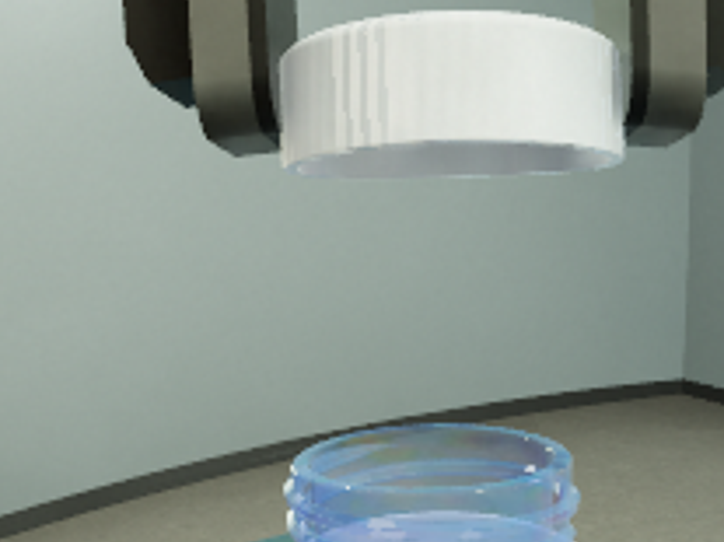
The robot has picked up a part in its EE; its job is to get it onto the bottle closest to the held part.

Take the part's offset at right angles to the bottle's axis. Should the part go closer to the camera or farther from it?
Closer
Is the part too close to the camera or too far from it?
Too far
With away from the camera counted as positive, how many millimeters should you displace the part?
-3.0 mm
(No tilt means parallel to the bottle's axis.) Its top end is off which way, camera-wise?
Away from the camera.
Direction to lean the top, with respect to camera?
Toward the camera.
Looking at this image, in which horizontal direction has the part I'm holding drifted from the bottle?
To the right.
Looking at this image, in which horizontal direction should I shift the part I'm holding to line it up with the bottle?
To the left.
